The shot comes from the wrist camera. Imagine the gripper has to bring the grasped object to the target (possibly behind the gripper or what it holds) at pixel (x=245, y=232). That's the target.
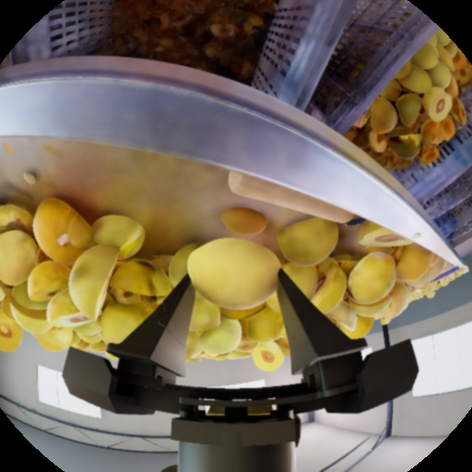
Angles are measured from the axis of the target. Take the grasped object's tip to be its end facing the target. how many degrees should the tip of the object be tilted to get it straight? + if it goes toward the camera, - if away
+18°

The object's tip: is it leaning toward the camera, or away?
away

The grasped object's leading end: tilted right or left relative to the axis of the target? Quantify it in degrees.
0°
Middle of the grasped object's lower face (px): (235, 269)
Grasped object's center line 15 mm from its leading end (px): (236, 286)
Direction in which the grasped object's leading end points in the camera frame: [-0.03, -0.69, 0.73]
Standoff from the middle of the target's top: 30.6 mm
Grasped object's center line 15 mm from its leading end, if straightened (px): (236, 289)
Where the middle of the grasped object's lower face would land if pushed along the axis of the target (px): (233, 233)
